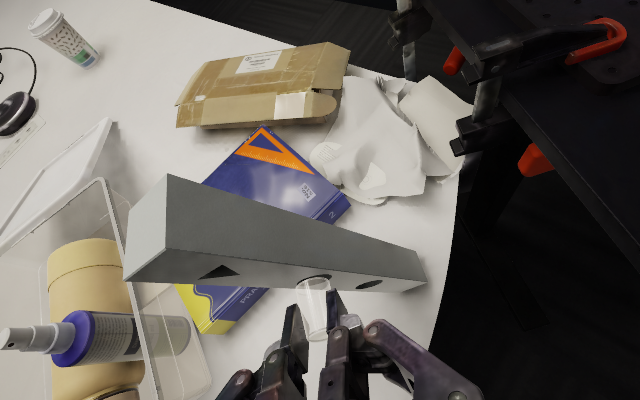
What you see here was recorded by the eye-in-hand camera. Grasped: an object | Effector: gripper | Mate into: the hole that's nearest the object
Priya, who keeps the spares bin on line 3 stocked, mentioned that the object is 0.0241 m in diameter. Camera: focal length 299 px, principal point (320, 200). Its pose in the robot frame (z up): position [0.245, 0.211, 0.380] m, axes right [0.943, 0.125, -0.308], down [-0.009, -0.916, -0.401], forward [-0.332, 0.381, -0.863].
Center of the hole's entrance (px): (314, 280)
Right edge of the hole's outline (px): (332, 276)
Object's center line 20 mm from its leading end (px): (318, 313)
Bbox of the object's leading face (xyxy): [295, 277, 329, 294]
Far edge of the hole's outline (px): (315, 284)
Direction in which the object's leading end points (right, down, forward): [-0.23, -0.72, 0.66]
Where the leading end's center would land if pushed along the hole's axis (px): (311, 281)
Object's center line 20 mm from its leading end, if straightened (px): (318, 315)

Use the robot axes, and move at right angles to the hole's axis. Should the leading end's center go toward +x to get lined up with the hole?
Yes

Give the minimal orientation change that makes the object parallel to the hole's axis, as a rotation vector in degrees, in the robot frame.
[11, 4, -5]

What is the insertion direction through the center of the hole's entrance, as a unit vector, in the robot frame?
[-0.36, 0.93, 0.00]

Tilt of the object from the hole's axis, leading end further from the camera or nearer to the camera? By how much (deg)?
13 deg further

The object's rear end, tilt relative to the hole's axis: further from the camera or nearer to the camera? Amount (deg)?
13 deg nearer

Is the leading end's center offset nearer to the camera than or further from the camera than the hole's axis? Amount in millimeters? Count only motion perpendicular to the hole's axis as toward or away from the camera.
Unclear from this view: probably between 8.0 mm nearer and 5.0 mm further. I'd look again from closer, or from another side.

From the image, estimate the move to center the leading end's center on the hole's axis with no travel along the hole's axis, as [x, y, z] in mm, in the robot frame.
[2.0, 0.8, -0.5]
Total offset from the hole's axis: 2.2 mm
